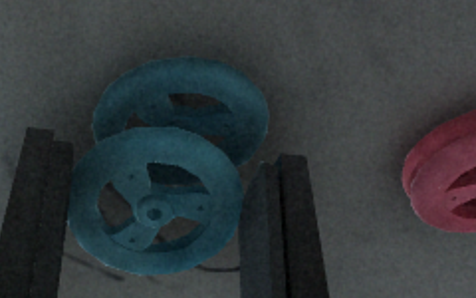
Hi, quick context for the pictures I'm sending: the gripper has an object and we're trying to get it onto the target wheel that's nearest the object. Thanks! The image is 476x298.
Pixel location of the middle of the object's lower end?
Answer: (153, 196)
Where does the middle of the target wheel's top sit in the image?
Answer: (181, 137)
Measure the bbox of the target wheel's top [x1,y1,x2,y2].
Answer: [95, 74, 267, 189]
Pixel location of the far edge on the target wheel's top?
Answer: (183, 189)
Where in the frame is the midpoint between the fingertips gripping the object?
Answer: (162, 171)
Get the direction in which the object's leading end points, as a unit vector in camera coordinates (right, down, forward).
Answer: [-0.03, -0.53, 0.85]
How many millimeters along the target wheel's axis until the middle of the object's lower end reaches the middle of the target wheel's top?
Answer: 7 mm
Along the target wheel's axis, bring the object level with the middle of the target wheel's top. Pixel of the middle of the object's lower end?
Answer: (152, 166)
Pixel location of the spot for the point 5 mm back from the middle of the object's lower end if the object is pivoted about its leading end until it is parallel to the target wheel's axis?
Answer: (154, 220)
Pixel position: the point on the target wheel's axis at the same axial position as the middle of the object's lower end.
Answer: (184, 167)
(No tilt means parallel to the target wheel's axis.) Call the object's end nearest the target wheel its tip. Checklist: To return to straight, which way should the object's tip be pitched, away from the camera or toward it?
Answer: The tip should be pitched 16° toward the camera.
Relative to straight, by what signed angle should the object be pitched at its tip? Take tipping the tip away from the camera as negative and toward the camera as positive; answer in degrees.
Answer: +16°
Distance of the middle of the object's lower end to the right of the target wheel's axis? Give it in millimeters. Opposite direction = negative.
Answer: -6
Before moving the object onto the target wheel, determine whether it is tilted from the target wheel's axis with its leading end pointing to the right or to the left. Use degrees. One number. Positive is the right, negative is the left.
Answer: -1
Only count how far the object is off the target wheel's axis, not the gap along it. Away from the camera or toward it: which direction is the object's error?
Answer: Away from the camera.
